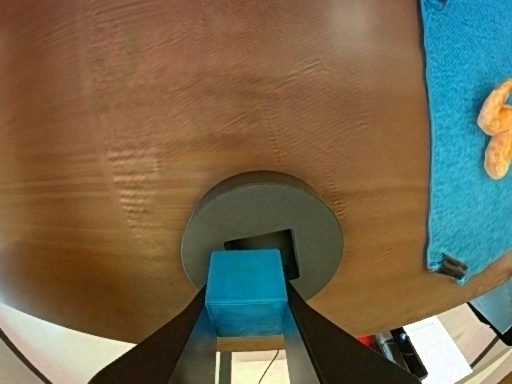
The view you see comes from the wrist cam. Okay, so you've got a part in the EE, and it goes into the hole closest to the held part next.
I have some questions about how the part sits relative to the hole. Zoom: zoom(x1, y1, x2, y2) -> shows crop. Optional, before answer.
zoom(140, 190, 330, 380)
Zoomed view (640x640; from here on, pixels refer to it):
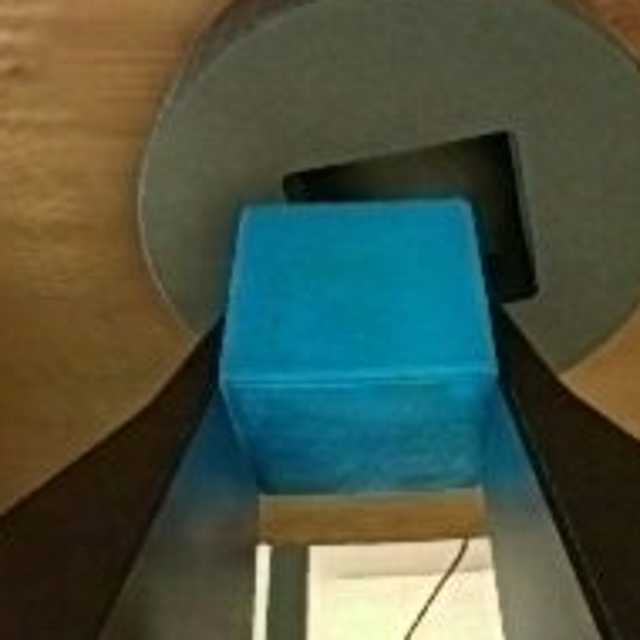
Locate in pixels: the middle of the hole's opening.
(417, 242)
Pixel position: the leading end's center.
(360, 271)
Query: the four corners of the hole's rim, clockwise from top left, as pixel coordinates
(277, 175), (515, 127), (540, 296), (333, 336)
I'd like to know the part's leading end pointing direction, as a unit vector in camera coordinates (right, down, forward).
[-0.04, -0.48, 0.88]
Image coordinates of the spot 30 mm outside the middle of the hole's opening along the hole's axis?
(435, 389)
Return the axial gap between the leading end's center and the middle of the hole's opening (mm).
9 mm
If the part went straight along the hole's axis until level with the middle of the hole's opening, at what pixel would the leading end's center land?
(359, 233)
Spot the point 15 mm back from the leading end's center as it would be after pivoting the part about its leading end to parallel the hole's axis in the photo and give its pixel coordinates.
(362, 347)
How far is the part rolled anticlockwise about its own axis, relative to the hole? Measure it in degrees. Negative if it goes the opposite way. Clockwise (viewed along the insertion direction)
-10.3
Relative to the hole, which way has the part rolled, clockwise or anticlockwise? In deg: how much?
clockwise, 10.3 degrees
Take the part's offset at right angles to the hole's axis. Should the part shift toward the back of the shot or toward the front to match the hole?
Toward the back
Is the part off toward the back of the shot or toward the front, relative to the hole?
Toward the front
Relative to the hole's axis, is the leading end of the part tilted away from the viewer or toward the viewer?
toward
